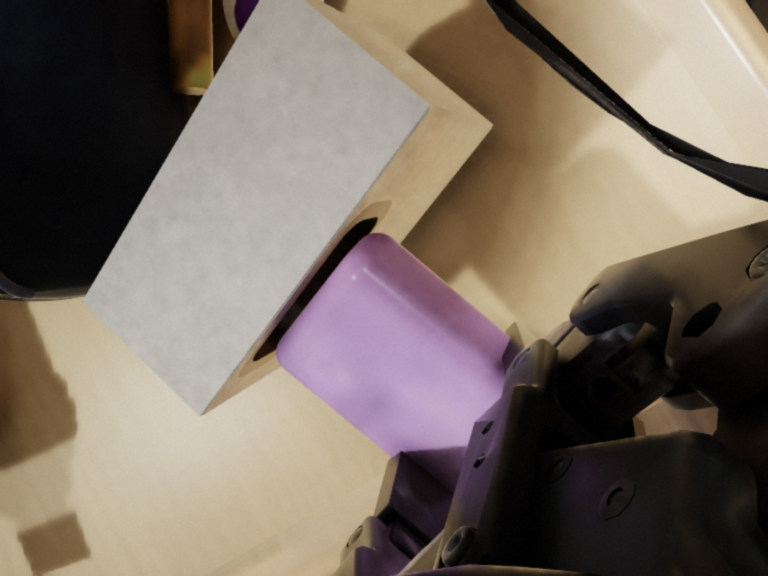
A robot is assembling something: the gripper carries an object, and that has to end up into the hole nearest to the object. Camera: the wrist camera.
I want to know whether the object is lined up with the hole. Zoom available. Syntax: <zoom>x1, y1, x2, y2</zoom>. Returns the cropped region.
<zoom>160, 130, 570, 540</zoom>
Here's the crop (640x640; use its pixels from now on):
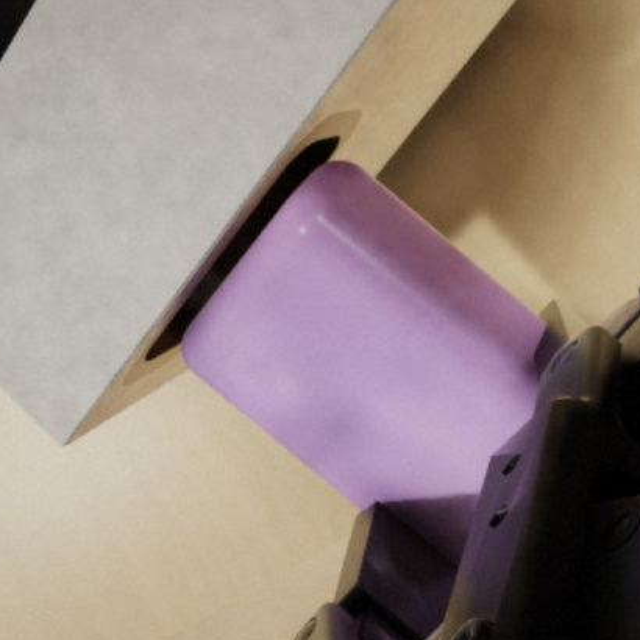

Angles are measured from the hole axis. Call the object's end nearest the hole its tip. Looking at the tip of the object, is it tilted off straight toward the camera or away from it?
Toward

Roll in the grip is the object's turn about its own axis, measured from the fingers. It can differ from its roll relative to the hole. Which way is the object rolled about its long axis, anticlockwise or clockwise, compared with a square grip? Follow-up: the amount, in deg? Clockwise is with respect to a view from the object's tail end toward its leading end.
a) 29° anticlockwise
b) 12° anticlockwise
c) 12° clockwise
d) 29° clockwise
a

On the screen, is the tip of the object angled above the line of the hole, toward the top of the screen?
No

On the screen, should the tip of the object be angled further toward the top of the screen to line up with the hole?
Yes

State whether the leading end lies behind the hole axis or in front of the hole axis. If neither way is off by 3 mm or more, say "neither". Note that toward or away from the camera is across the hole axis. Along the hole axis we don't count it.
In front

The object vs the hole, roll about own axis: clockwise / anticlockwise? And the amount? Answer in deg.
Anticlockwise, 20°

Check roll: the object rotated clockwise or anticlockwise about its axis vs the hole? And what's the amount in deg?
Anticlockwise, 20°
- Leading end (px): (246, 253)
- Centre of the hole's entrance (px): (242, 250)
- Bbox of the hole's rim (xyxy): [133, 132, 349, 370]
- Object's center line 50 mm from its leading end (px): (472, 440)
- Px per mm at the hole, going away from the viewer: 1.2
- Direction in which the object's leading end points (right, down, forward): [-0.77, -0.64, -0.04]
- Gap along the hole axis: 3 mm
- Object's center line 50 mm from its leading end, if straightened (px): (470, 456)
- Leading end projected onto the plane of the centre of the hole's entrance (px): (234, 242)
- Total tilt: 10°
